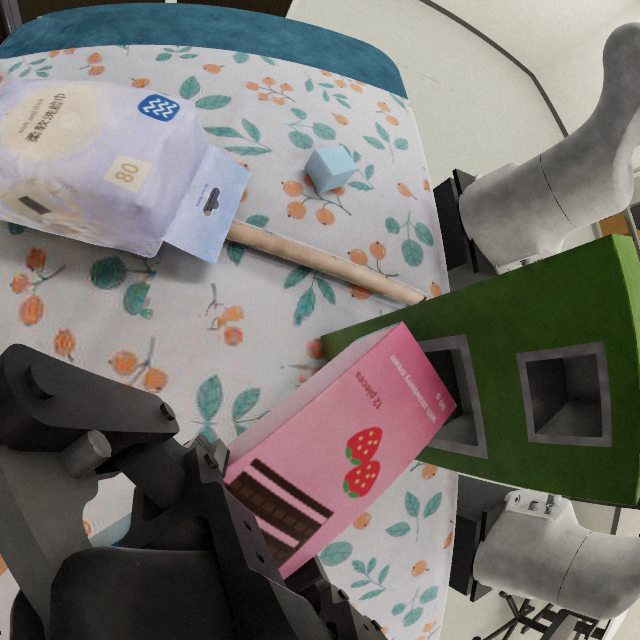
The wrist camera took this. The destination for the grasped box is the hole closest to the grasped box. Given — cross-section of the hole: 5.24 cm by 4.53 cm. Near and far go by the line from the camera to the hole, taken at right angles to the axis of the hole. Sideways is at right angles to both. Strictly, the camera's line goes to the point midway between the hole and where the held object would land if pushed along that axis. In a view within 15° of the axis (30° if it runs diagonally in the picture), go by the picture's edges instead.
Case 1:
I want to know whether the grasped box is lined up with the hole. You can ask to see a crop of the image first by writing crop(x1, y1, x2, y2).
crop(140, 160, 530, 550)
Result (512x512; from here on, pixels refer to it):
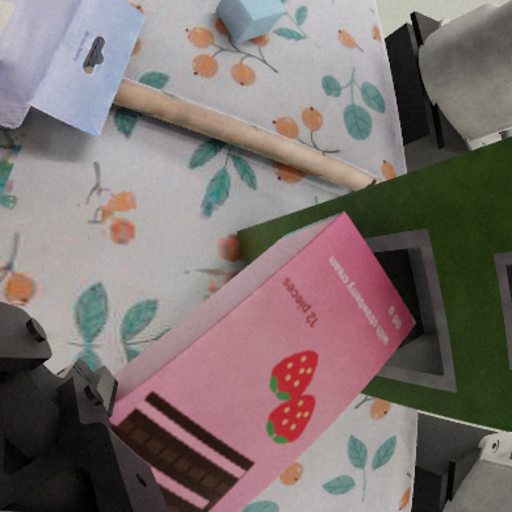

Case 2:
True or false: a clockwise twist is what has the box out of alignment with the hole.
False

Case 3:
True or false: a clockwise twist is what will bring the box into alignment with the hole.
True

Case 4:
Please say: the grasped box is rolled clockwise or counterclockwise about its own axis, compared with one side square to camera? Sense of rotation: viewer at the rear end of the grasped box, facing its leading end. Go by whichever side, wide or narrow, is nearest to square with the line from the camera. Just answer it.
Clockwise
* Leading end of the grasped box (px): (348,275)
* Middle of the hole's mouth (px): (393,312)
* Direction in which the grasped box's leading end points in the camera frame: [0.73, -0.52, 0.44]
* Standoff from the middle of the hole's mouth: 15.5 mm
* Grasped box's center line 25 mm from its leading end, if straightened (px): (296,292)
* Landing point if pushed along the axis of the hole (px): (376,265)
